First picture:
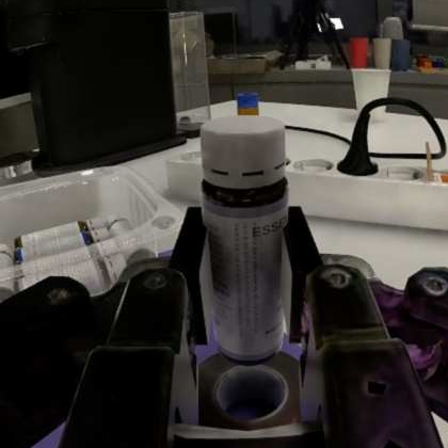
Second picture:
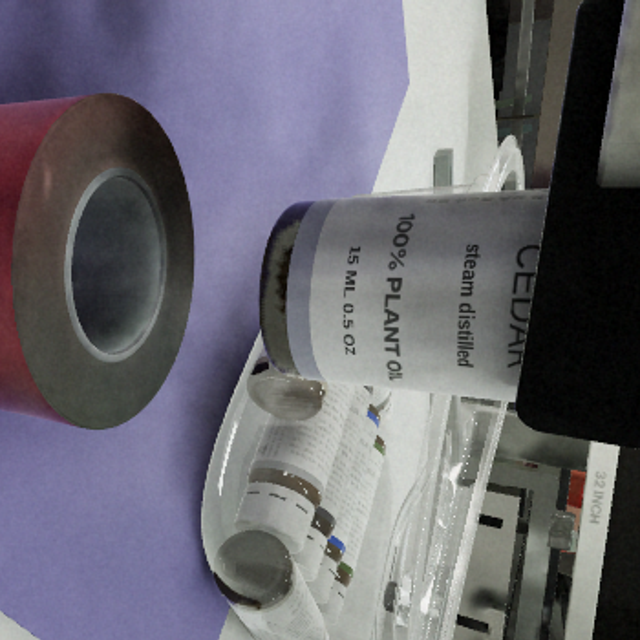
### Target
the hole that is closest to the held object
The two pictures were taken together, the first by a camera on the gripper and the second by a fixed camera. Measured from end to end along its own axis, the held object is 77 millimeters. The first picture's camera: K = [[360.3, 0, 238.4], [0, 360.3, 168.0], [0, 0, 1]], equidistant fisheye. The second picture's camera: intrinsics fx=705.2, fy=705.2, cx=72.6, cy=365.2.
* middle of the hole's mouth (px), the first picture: [250, 391]
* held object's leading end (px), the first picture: [248, 342]
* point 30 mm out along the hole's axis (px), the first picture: [248, 340]
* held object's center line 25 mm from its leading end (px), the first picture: [247, 289]
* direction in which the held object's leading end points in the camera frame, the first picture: [0.03, 0.94, 0.34]
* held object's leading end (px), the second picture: [289, 289]
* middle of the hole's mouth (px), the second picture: [120, 266]
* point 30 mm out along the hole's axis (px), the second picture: [314, 273]
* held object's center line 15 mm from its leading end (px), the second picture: [409, 293]
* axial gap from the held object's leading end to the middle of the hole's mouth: 27 mm
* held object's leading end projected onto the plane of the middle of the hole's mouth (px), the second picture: [121, 280]
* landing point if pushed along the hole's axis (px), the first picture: [251, 386]

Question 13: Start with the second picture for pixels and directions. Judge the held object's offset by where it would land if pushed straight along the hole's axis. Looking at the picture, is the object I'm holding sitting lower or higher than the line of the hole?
lower

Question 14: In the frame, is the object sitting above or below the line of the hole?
Below
